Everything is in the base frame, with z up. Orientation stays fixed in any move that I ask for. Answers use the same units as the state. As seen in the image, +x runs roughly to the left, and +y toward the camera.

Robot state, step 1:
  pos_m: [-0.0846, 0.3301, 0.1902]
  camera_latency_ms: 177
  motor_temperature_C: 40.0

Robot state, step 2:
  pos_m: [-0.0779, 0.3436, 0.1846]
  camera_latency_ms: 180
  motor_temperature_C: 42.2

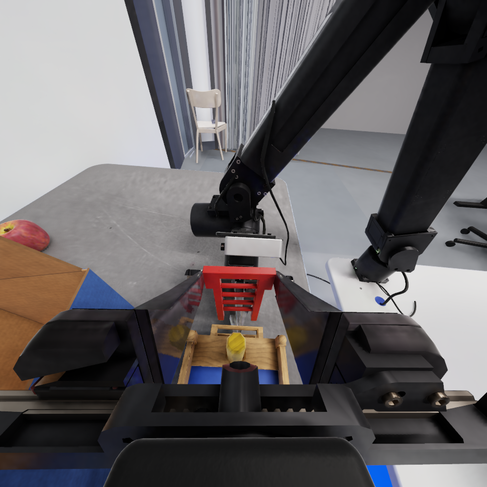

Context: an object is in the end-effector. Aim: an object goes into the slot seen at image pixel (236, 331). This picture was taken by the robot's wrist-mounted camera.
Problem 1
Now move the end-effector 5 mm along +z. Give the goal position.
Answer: [-0.0779, 0.3436, 0.1896]
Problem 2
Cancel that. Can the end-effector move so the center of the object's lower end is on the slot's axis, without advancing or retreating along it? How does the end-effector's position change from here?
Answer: [0.0007, 0.0137, 0.0000]
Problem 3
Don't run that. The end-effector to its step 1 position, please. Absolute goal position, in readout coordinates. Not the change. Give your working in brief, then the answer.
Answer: Now at [-0.0779, 0.3436, 0.1846]
Move by [-0.0067, -0.0135, 0.0056]
x: -0.0779 - 0.0067 = -0.0846
y: 0.3436 - 0.0135 = 0.3301
z: 0.1846 + 0.0056 = 0.1902
Final answer: [-0.0846, 0.3301, 0.1902]
